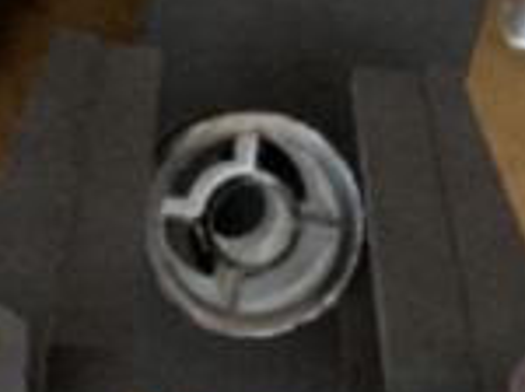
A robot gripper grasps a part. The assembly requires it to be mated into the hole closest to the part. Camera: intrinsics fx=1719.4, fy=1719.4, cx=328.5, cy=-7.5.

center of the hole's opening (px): [272, 234]
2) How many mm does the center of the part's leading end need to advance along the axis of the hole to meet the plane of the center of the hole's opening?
Can't tell exactly from nearly end-on: about 0 to 15 mm. A look from the side would settle it.
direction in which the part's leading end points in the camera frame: [-0.12, 0.06, 0.99]
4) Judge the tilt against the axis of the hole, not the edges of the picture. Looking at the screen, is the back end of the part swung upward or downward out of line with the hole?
upward
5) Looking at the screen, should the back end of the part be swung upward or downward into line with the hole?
downward
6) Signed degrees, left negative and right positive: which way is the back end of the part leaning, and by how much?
+10.1°
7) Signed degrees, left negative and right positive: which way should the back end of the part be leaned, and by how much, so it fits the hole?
-10.1°
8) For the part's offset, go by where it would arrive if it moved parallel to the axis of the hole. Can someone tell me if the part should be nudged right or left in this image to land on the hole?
It should be nudged right.
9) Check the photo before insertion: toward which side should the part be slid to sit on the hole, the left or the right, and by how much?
The right, 4.3 mm
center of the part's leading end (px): [232, 204]
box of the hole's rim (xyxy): [176, 137, 368, 330]
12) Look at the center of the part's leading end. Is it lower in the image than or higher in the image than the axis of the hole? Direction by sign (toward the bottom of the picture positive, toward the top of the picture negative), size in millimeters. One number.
-4.9
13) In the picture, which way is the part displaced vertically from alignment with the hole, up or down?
Up
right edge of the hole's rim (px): [368, 234]
